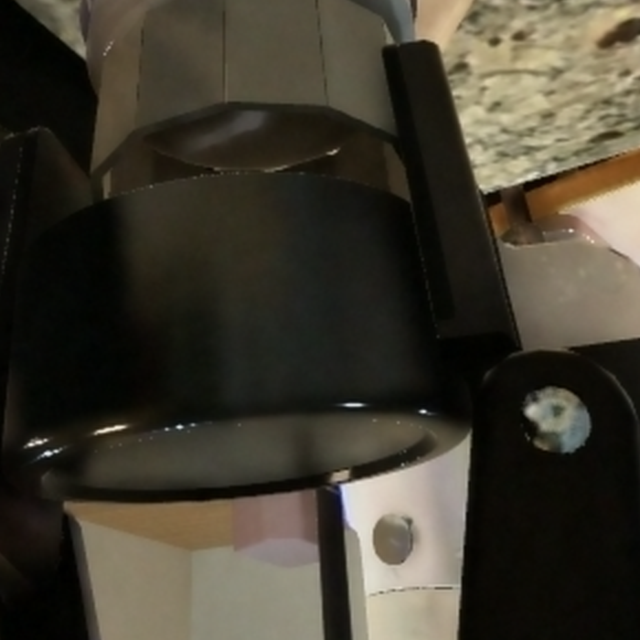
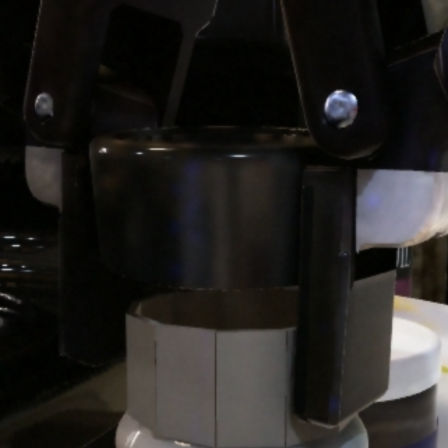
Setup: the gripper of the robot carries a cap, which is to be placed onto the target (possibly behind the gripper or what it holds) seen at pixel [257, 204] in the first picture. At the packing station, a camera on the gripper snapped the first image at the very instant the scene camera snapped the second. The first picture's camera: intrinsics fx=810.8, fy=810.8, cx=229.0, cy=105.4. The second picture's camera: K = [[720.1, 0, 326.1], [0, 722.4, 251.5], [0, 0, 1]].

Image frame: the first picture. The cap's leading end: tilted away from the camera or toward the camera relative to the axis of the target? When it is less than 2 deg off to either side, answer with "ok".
Toward
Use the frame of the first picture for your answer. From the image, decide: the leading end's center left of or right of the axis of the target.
Left
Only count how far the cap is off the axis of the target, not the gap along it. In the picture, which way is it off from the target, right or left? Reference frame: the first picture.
left
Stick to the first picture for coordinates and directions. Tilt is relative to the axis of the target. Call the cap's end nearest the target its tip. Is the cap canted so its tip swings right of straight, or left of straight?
Left
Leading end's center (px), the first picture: (230, 262)
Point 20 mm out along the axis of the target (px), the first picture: (263, 374)
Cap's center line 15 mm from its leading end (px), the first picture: (239, 403)
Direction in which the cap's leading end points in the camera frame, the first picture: [-0.06, -0.84, 0.54]
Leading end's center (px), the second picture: (236, 258)
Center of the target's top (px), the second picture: (245, 305)
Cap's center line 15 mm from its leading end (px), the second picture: (232, 171)
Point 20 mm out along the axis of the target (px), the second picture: (246, 187)
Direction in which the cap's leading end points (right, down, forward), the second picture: [0.02, 0.97, 0.22]
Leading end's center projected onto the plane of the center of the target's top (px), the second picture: (236, 302)
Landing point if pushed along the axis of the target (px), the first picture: (230, 202)
